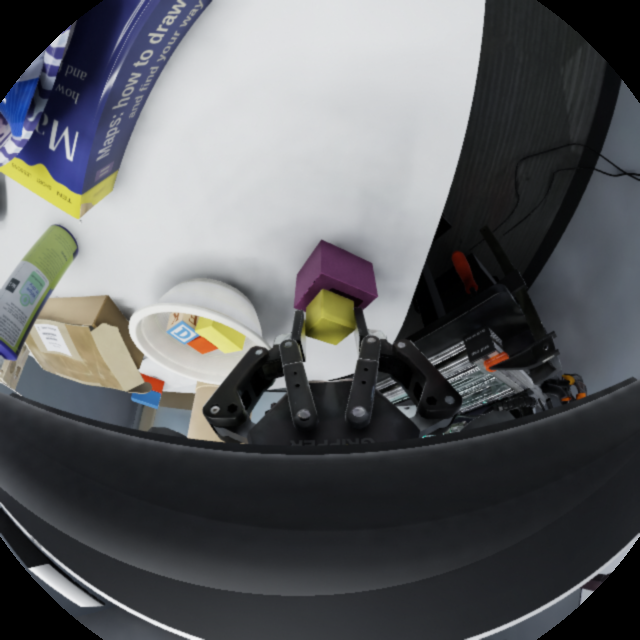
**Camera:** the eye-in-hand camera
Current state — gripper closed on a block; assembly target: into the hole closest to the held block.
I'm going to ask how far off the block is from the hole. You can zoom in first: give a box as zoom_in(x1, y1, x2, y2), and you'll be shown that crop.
zoom_in(280, 250, 390, 360)
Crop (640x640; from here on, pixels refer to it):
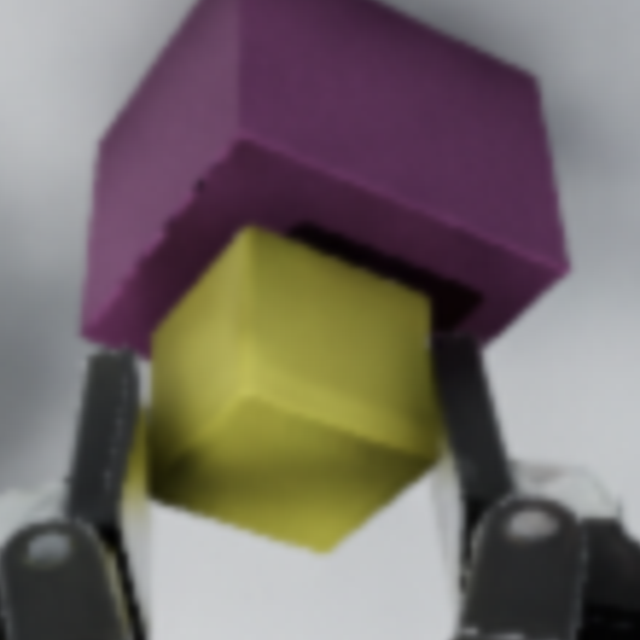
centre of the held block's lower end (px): (289, 312)
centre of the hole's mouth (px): (340, 318)
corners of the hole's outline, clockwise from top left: (300, 218), (490, 295), (374, 403), (194, 340)
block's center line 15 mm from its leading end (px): (288, 401)
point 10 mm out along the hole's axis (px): (342, 375)
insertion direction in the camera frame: [0.01, -0.81, 0.59]
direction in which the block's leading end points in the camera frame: [0.02, -0.81, 0.58]
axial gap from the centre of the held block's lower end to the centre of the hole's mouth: 1.4 mm
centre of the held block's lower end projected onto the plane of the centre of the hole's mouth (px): (289, 304)
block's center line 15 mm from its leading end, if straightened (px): (290, 401)
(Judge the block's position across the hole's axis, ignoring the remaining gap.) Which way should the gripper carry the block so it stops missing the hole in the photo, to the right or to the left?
It should carry it to the right.
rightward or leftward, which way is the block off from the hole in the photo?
leftward
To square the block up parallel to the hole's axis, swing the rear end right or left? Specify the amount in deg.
1 degree right
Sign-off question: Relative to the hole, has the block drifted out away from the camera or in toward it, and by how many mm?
In toward the camera, 3.2 mm
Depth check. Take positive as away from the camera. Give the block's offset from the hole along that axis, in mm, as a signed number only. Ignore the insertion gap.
-3.2
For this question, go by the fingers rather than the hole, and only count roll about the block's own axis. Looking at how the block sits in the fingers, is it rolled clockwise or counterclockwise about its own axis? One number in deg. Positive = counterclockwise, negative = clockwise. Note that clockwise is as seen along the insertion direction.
-34
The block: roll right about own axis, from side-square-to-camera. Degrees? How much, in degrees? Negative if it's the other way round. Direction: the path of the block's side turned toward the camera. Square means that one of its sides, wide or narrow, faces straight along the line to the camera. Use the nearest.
31
